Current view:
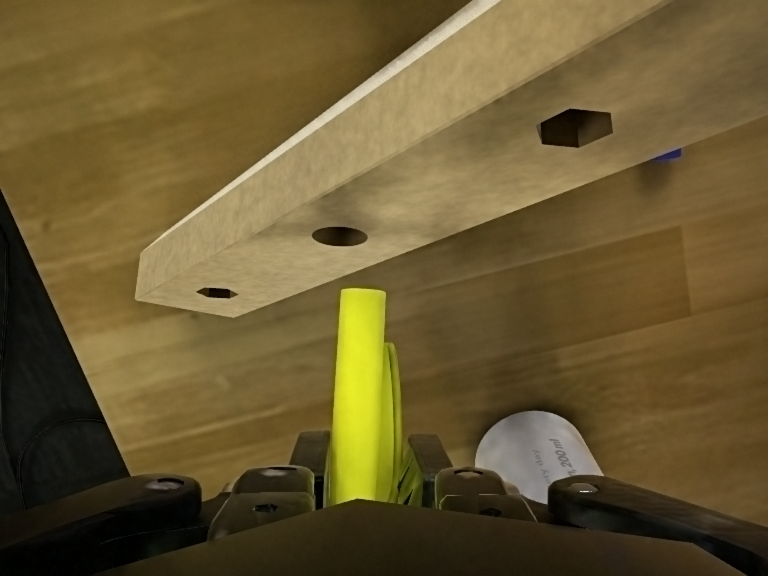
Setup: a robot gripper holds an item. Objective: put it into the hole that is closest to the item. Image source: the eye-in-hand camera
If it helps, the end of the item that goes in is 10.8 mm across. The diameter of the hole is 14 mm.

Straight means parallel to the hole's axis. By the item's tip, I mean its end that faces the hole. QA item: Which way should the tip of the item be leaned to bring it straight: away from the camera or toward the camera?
The tip should be leaned 10° away from the camera.

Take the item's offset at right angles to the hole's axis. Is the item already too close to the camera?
Yes

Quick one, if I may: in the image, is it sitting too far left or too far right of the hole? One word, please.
right

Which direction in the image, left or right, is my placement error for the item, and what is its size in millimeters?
Right, 6.2 mm

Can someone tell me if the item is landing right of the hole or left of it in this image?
It's landing right of it.
